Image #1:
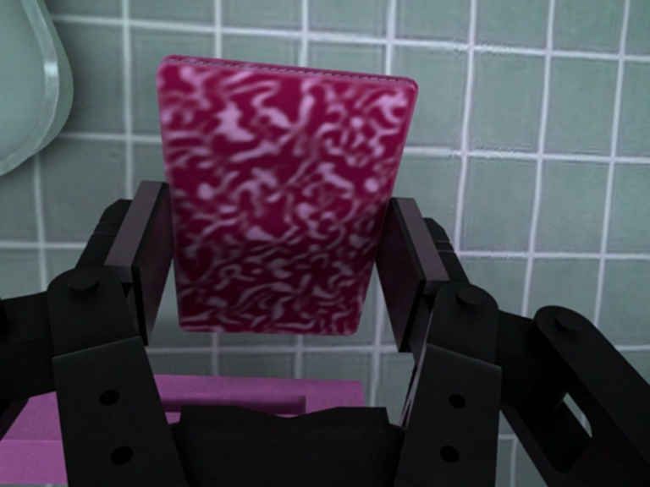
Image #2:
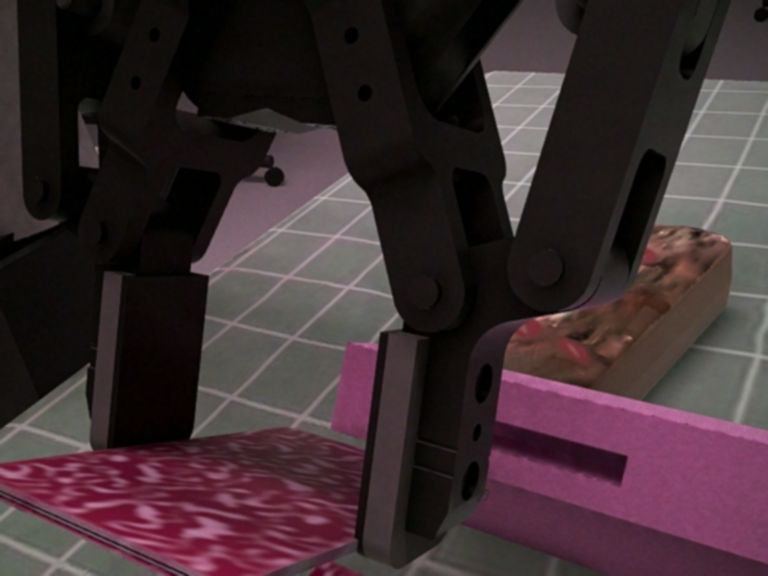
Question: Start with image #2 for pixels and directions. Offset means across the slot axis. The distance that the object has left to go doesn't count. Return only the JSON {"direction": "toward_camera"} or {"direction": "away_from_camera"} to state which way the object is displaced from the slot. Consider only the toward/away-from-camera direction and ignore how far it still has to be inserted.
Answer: {"direction": "away_from_camera"}
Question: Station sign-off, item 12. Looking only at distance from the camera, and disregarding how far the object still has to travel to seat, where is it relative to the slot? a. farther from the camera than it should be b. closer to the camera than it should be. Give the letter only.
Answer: a
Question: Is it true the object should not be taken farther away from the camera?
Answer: Yes
